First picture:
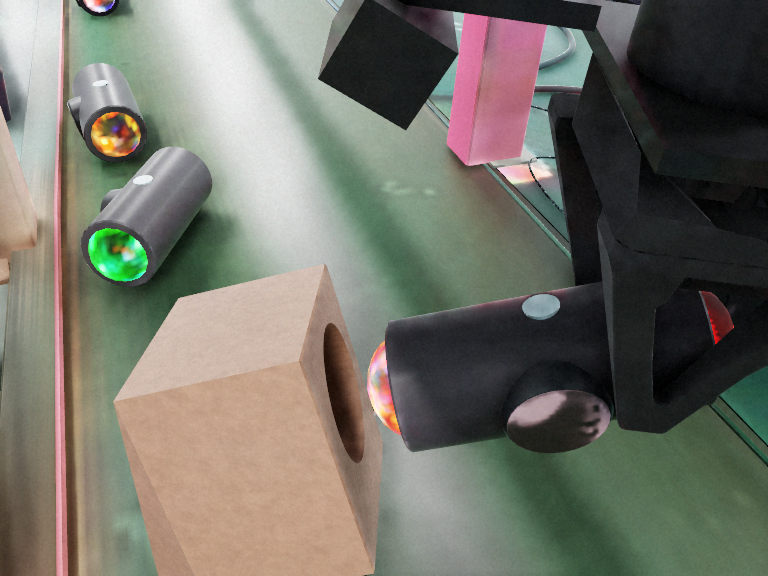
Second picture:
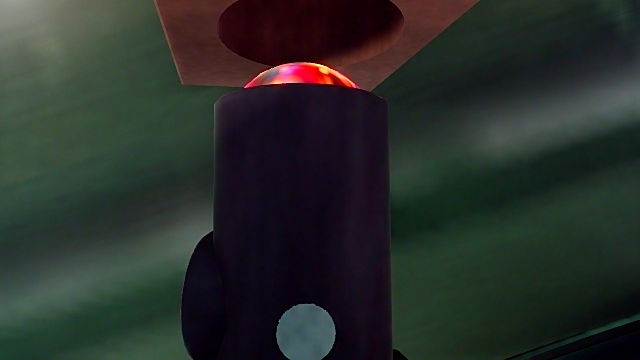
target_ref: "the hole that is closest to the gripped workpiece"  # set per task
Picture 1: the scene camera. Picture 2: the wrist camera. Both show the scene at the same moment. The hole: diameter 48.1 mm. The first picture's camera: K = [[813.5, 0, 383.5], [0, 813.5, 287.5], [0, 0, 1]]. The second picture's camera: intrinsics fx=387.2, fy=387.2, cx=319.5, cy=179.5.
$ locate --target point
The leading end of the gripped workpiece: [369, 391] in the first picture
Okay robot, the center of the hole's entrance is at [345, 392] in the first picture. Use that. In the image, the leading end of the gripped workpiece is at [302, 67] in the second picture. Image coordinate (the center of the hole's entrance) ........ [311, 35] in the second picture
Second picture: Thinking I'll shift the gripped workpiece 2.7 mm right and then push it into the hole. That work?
Yes. It's already straight, so go ahead.
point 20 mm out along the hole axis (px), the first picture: [402, 380]
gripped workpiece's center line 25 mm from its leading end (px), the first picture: [442, 378]
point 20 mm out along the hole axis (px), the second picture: [313, 110]
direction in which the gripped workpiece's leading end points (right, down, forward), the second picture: [-0.01, -1.00, 0.05]
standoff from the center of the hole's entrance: 8.8 mm
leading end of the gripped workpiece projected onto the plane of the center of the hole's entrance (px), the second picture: [301, 35]
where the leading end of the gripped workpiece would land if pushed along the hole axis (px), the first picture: [344, 396]
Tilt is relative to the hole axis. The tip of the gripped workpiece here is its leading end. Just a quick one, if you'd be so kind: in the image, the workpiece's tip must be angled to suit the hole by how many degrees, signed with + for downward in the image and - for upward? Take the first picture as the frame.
+2°
